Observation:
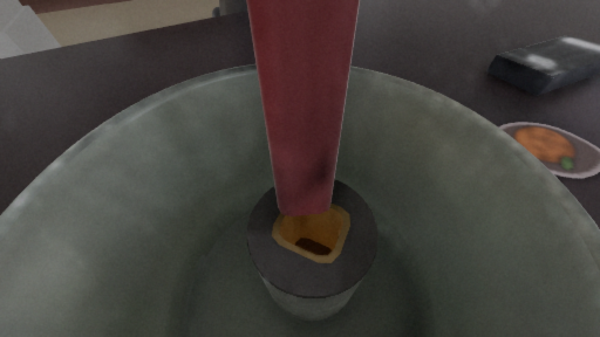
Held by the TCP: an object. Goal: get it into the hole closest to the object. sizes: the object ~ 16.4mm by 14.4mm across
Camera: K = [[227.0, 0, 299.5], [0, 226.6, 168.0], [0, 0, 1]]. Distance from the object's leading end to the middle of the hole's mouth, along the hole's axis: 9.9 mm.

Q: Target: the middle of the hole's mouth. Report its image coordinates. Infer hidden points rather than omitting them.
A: (311, 224)
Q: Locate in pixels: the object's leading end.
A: (303, 195)
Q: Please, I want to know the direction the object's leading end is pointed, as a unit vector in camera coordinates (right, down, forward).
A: [0.02, 0.69, 0.72]
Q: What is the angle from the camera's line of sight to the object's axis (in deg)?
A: 37
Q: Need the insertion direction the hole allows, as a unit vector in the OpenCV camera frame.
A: [0.03, 0.65, 0.76]
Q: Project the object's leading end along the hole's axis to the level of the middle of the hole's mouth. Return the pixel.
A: (303, 211)
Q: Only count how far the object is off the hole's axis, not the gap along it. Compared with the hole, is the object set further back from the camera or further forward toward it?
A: Further back
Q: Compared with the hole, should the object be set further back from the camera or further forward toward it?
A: Further forward
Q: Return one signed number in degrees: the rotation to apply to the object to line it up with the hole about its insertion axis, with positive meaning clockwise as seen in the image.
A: 31
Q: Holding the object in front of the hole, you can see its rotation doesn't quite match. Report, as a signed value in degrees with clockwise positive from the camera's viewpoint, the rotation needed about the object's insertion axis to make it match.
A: +31 degrees
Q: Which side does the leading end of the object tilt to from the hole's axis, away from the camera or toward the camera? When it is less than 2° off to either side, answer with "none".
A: toward
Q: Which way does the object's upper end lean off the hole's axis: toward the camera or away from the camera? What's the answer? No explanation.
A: away
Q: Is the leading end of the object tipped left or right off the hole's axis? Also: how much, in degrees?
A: 0°
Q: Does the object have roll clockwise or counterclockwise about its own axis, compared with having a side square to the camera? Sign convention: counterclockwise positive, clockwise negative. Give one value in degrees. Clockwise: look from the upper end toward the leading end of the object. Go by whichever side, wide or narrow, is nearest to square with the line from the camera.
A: 6
